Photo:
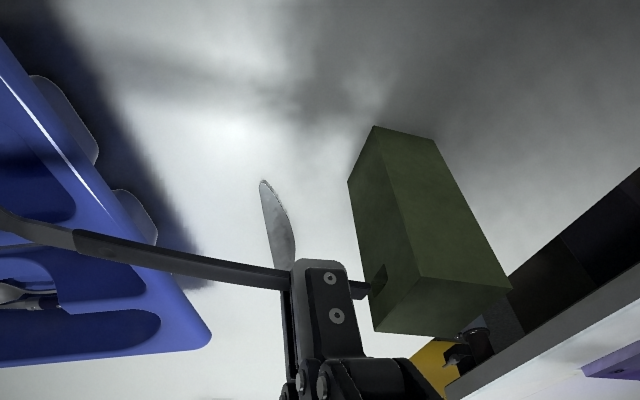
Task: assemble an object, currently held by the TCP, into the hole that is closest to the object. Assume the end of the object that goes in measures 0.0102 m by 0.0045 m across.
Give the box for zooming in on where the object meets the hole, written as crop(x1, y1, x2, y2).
crop(320, 220, 430, 330)
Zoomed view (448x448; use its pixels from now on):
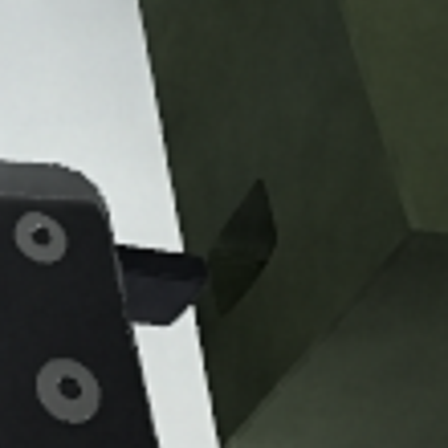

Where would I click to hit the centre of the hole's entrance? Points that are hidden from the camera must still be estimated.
(241,250)

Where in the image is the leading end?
(194,295)

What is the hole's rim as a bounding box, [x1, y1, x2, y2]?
[209, 179, 276, 315]

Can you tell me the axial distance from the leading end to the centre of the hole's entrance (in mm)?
2.3 mm

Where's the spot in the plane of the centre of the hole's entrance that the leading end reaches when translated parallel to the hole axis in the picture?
(215,297)

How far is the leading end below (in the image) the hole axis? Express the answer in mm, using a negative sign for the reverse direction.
5.0

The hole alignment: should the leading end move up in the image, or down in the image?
Up

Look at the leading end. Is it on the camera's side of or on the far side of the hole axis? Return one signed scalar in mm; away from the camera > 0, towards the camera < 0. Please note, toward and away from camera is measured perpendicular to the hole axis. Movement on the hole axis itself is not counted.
5.4

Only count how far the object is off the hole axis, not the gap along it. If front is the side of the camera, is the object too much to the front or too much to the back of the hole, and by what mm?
Too much to the back, 5.4 mm.

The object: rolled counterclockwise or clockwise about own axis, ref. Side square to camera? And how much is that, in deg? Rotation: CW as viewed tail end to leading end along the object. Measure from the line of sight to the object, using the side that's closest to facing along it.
Counterclockwise, 33.6°
